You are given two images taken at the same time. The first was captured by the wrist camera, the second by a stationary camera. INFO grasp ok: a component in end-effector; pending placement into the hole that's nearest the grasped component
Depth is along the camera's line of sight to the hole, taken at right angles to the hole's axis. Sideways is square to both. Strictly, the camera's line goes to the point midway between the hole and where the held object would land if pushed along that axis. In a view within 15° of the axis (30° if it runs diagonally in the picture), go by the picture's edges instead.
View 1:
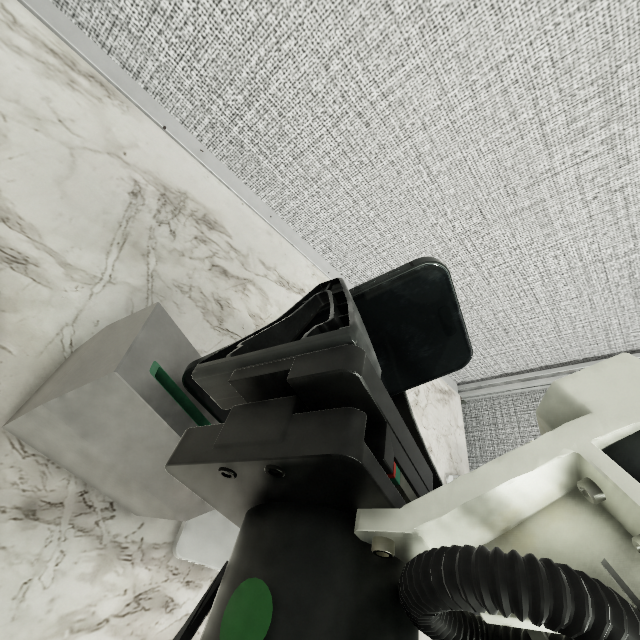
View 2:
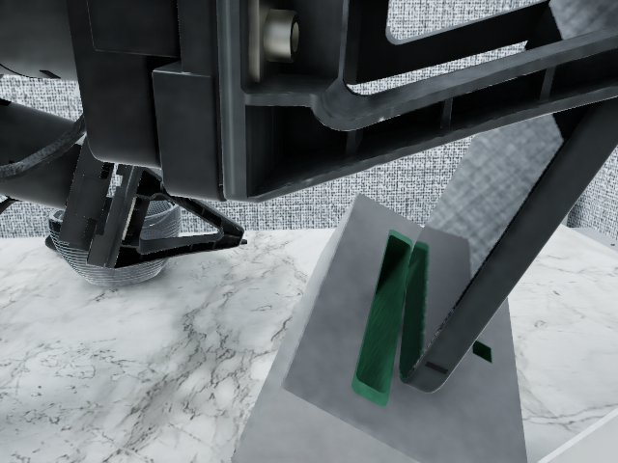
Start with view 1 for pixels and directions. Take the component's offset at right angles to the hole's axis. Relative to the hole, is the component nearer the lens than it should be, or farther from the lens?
Farther
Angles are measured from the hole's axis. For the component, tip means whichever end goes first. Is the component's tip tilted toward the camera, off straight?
No.
